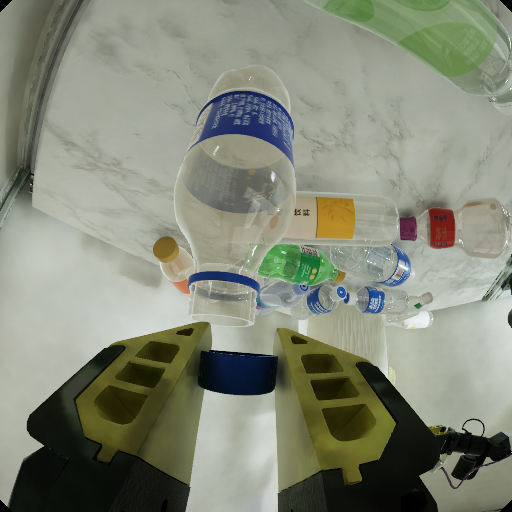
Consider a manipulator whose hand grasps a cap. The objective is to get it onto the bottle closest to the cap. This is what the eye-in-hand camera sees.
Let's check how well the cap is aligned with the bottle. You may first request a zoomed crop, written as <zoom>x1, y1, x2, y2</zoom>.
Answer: <zoom>140, 250, 310, 420</zoom>
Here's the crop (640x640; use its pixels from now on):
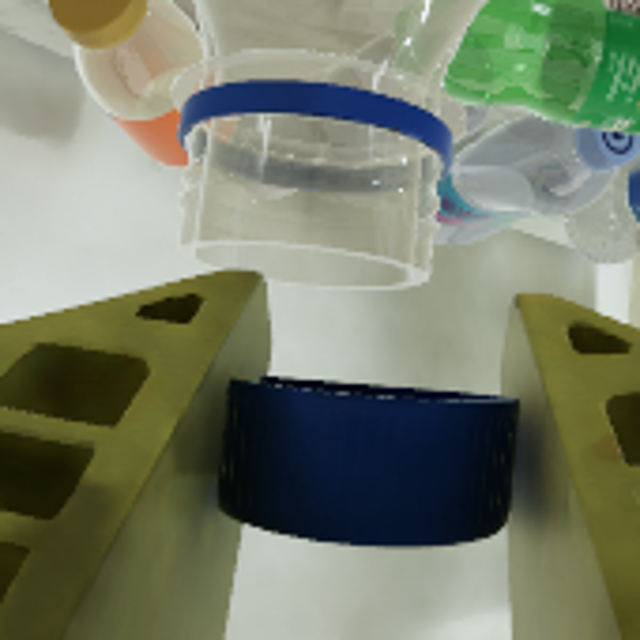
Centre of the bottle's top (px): [302, 270]
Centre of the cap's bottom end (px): [368, 389]
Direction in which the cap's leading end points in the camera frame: [0.07, -0.93, 0.36]
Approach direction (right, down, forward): [0.07, -0.90, 0.42]
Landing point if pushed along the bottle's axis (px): [378, 274]
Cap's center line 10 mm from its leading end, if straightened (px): [359, 493]
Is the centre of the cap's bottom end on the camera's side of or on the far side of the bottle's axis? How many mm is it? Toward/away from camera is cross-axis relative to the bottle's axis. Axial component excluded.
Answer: Can't tell exactly from this view: probably between 11.0 mm to the camera's side and 1.0 mm to the camera's side. A closer look or another angle would help.
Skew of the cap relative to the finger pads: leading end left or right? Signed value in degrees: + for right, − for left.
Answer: 1
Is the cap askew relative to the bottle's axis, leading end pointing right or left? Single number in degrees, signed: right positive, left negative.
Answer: -1
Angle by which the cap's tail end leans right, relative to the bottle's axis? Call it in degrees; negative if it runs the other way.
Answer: 1
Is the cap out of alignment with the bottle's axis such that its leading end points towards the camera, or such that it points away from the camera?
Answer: Towards
